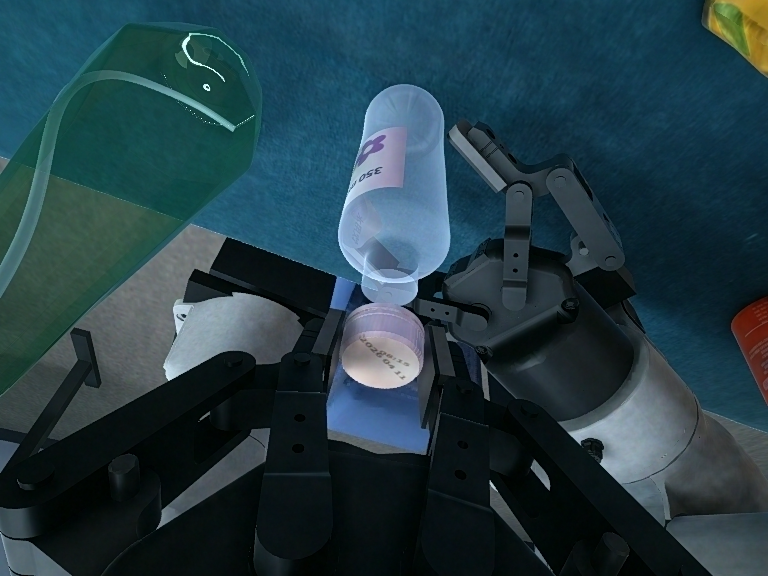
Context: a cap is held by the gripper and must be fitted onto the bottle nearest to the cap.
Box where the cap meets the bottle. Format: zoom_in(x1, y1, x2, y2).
zoom_in(290, 250, 440, 400)
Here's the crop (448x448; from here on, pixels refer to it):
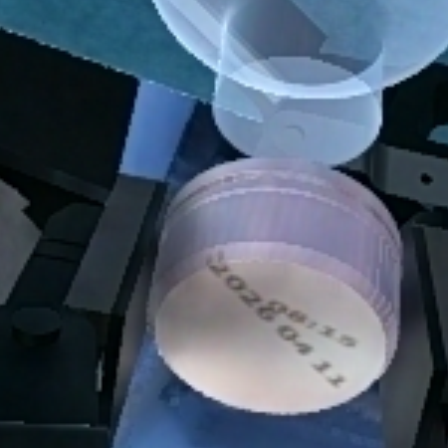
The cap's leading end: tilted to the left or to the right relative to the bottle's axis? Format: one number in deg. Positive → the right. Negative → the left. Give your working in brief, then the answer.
Leading end at (281, 246)
10 mm back along its center line: (273, 301)
If it were straight, that would be at (274, 308)
The difference has a component of 1.2 px to the left
At about 7.63 px/mm, that's 1.2 / 7.63 = 0.2 mm
Its back end leans asin(0.2 / 10) = 1° that way, so its leading end points to the right
So: 1
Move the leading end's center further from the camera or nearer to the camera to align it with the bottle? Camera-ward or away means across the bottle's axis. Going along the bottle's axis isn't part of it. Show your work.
Leading end at (281, 246), bottle at (296, 115)
Gap along the axis ≈ 22.5 mm
Pushed straight on, it lands at (295, 123)
Its miss has a component of 7.4 px further from the camera
Scale that way ≈ 4.43 px/mm
Offset = 7.4 / 4.43 = 1.7 mm
So: nearer
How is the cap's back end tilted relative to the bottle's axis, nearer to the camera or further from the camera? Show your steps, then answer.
If it were straight, the cap would be seen about 55° from end-on
It's seen about 46° from end-on
Its back end leans 55 - 46 = 9° nearer to the camera, so its leading end points further from the camera
So: nearer
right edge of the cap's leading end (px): (400, 261)
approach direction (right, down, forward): [0.09, -0.74, 0.66]
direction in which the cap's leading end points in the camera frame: [0.10, -0.63, 0.77]
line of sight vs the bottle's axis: 49 degrees
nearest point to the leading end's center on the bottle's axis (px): (282, 239)
